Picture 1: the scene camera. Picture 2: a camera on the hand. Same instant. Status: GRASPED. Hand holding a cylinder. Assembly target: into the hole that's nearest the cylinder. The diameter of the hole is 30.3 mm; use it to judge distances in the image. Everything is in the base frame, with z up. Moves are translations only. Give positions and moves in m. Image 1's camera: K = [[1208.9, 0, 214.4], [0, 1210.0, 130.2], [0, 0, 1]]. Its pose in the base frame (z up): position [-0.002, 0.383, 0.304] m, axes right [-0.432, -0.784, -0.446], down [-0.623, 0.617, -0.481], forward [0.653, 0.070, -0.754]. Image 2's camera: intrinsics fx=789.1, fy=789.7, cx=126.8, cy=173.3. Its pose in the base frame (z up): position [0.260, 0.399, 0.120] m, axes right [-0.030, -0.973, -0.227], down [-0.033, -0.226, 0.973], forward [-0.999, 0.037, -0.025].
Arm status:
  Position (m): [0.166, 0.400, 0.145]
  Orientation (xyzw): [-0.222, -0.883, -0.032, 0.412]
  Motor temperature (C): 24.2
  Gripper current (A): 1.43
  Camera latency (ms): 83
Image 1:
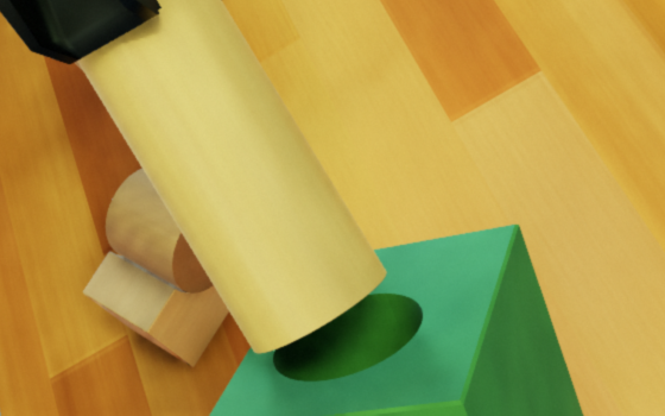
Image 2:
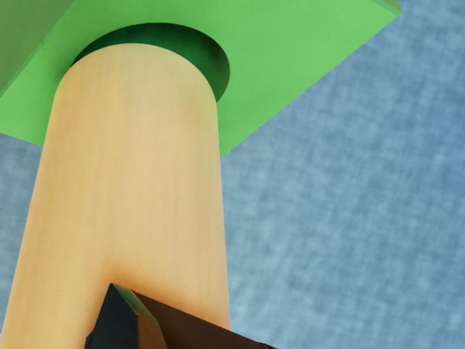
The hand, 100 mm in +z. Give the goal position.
[0.166, 0.400, 0.245]
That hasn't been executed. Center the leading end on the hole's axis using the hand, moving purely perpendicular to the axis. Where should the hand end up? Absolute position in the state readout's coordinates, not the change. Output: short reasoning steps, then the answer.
Now at [0.166, 0.400, 0.145]
Move by [0.000, -0.003, -0.001]
x: 0.166 + 0.000 = 0.166
y: 0.400 - 0.003 = 0.397
z: 0.145 - 0.001 = 0.144
So: [0.166, 0.397, 0.144]
